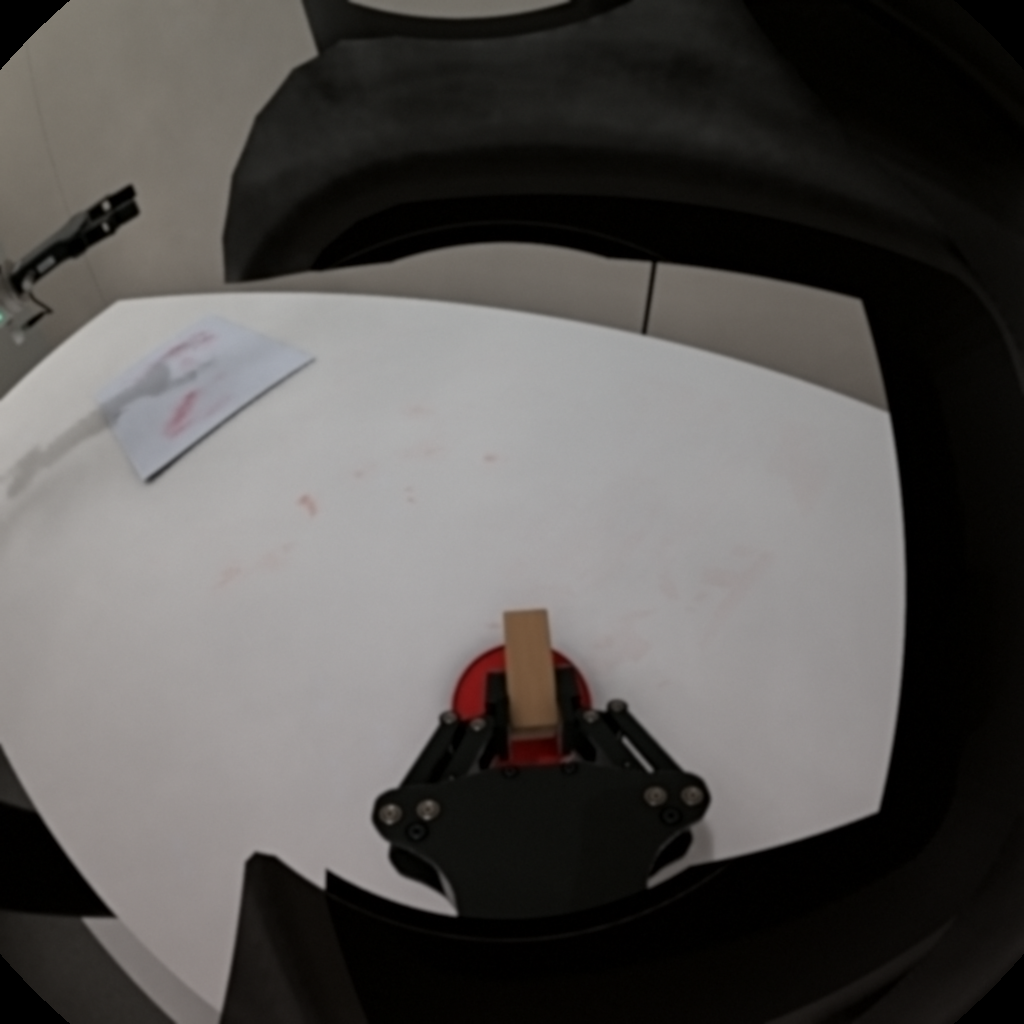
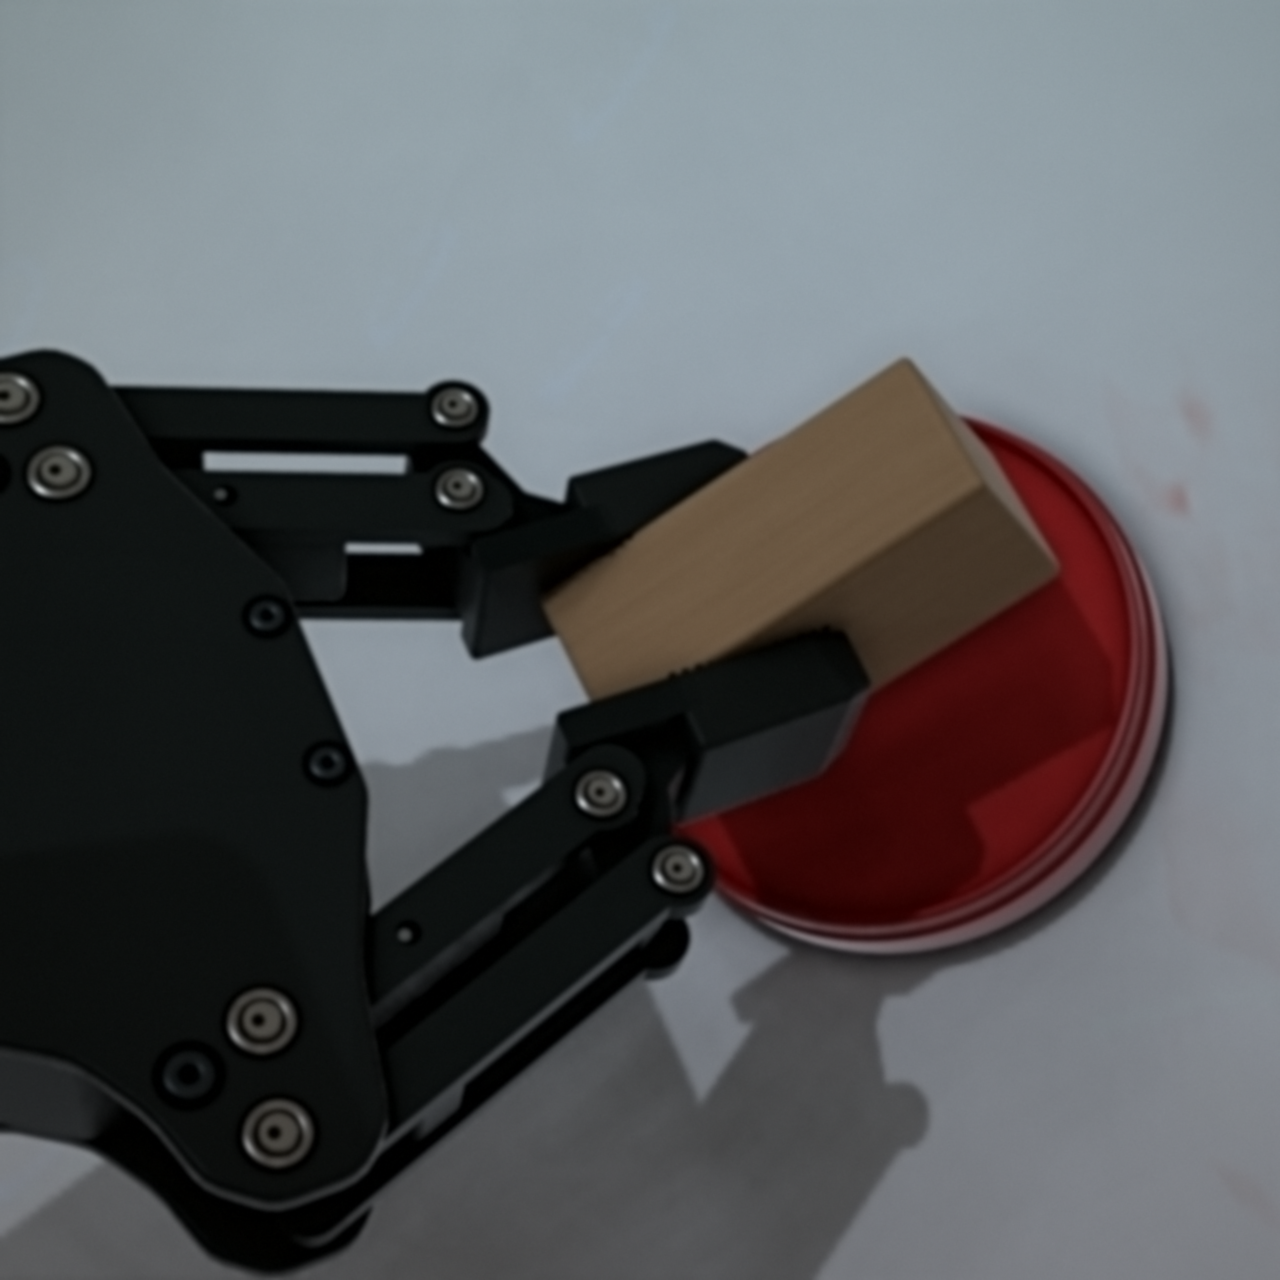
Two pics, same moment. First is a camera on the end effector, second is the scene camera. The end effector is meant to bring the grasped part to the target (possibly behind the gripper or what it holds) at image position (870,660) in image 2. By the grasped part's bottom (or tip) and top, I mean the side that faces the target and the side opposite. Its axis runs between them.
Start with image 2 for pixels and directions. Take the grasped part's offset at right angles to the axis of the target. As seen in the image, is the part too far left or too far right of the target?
Too far right
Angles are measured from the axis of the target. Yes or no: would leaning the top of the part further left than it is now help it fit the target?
no
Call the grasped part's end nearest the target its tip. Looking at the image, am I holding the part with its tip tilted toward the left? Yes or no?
No
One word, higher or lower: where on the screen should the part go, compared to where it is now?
higher
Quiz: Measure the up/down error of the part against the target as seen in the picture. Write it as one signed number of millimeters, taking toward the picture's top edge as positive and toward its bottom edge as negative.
-2.0 mm
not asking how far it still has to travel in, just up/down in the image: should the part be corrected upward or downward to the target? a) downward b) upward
b
